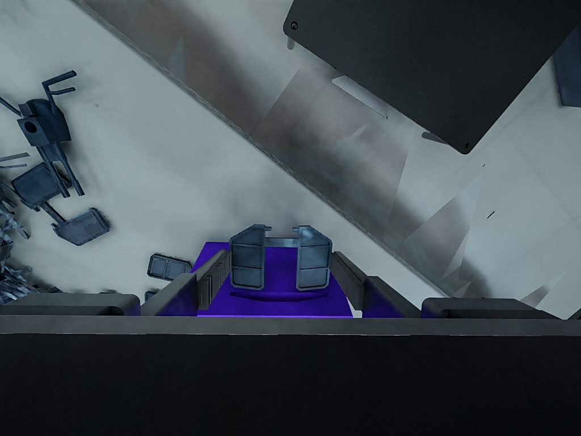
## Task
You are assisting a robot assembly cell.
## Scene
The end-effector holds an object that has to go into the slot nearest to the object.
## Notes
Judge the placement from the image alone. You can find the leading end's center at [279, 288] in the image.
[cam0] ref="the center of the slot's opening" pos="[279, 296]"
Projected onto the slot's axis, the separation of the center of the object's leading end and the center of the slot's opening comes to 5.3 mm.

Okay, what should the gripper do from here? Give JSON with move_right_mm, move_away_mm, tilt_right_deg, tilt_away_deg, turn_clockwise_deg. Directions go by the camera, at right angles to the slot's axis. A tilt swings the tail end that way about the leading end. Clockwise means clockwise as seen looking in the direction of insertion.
{"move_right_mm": 0.1, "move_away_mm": -2.5, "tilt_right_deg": 0, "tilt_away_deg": -10, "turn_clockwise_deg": 0}
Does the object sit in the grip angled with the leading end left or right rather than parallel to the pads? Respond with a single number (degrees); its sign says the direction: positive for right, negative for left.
0
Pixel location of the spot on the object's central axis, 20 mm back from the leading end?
[280, 260]
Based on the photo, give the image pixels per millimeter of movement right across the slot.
1.5
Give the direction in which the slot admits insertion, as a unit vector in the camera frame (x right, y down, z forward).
[-0.05, 0.90, 0.44]
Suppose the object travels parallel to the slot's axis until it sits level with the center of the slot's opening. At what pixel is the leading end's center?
[279, 294]
